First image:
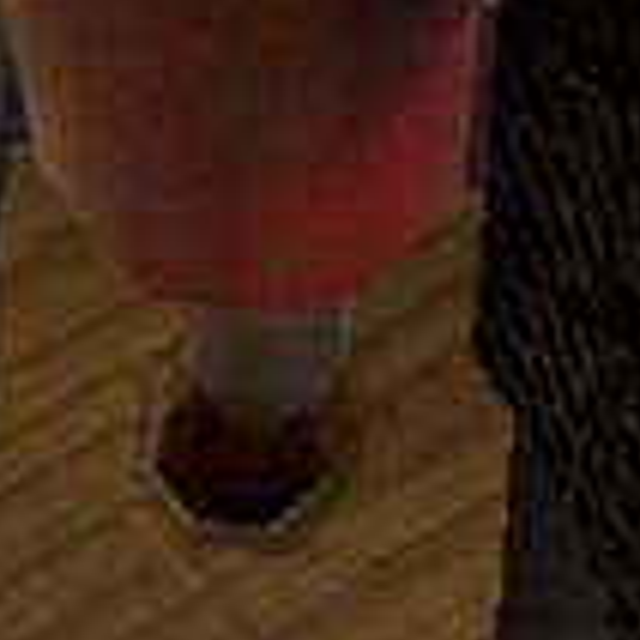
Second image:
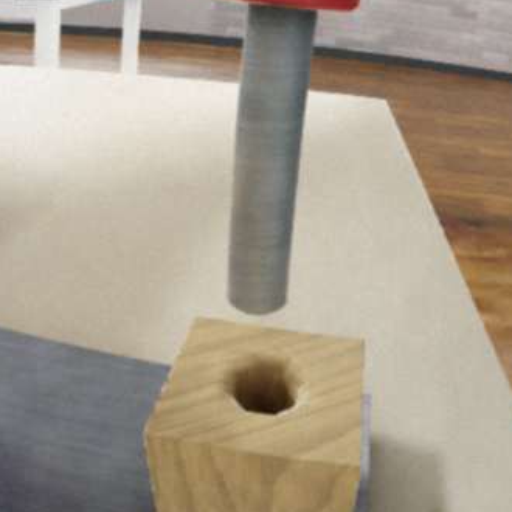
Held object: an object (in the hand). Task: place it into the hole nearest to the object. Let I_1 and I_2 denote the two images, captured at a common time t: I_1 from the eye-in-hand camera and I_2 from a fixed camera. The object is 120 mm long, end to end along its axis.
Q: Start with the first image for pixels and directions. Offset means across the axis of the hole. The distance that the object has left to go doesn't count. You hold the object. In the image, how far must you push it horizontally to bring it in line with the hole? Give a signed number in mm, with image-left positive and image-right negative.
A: +1.8 mm
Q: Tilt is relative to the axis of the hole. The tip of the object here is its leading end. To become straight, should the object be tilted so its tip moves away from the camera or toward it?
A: It should be tilted so its tip moves toward the camera.
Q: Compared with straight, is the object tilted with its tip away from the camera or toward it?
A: It's tilted with its tip away from the camera.
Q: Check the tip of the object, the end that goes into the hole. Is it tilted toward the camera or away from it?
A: Away from it
